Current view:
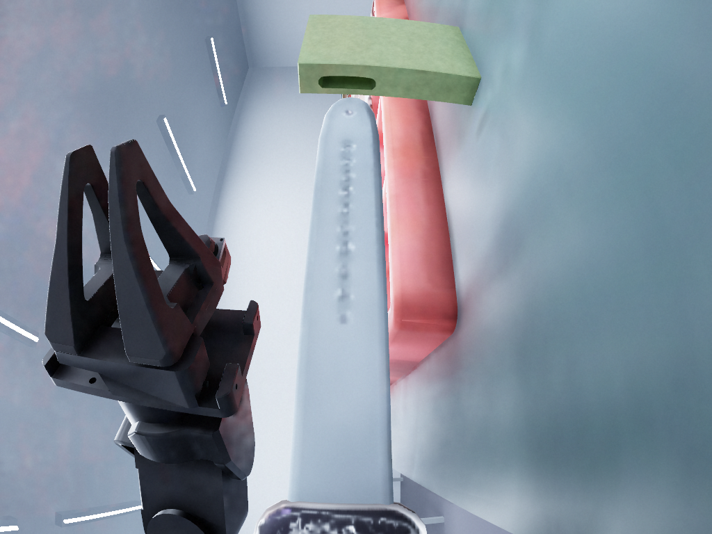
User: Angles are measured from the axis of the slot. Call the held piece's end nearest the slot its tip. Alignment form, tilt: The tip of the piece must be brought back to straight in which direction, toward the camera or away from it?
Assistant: The tip must be brought back 4° toward the camera.

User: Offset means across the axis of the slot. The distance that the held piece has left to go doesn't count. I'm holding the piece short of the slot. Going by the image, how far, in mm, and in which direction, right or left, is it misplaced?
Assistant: 1.4 mm, right

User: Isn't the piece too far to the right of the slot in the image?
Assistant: Yes

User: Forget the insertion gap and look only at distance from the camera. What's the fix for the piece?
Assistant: Move it away from the camera.

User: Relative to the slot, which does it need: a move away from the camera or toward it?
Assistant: away

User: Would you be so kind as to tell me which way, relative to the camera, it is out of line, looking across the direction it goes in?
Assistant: Toward the camera
